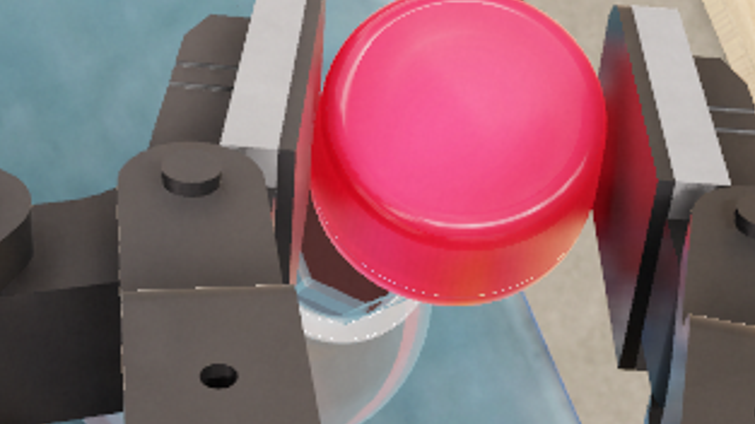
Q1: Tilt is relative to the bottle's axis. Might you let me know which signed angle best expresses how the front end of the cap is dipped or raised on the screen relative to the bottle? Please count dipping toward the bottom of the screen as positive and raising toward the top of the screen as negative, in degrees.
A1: +10°
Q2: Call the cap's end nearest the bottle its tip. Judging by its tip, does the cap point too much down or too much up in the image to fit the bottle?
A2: down
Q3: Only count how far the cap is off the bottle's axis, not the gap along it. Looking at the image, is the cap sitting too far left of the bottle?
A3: Yes
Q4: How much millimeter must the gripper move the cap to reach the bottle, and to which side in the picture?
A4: 5.3 mm to the right
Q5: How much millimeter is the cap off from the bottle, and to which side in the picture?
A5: 5.3 mm to the left
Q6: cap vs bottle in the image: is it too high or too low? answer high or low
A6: low
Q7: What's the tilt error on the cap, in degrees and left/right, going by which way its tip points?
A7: 12° right
